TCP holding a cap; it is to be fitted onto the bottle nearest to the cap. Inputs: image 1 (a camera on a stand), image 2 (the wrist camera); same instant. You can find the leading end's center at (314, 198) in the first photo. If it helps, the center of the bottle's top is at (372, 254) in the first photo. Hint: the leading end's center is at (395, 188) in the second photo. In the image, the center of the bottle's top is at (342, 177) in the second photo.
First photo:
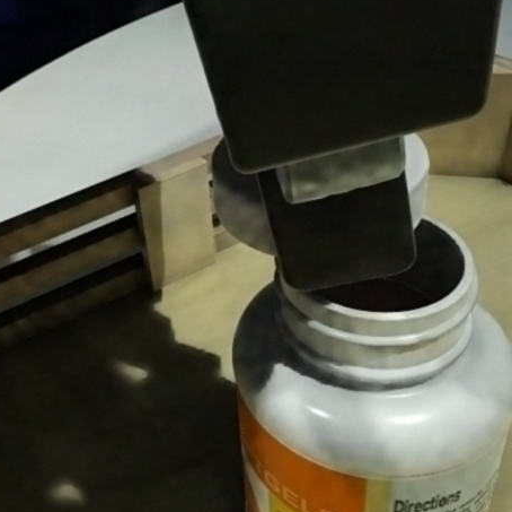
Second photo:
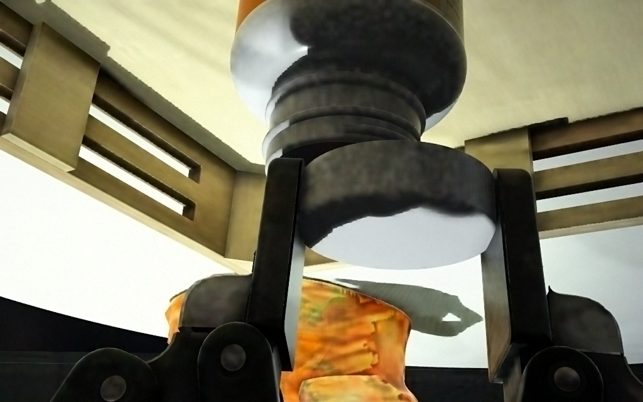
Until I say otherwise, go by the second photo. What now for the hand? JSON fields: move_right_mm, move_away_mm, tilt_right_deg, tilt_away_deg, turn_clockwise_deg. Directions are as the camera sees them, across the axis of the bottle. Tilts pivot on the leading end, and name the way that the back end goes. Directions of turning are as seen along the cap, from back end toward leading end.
{"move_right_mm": -11.7, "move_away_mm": 8.5, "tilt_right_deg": 0, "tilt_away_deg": 0, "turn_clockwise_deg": 0}
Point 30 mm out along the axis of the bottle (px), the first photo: (381, 119)
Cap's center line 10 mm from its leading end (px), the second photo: (394, 232)
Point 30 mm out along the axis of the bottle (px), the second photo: (335, 306)
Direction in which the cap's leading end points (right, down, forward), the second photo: [0.06, -0.90, 0.42]
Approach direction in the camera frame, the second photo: [0.06, -0.90, 0.42]
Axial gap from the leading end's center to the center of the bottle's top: 6.6 mm
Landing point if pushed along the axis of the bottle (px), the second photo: (396, 160)
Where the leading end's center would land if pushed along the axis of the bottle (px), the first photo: (314, 223)
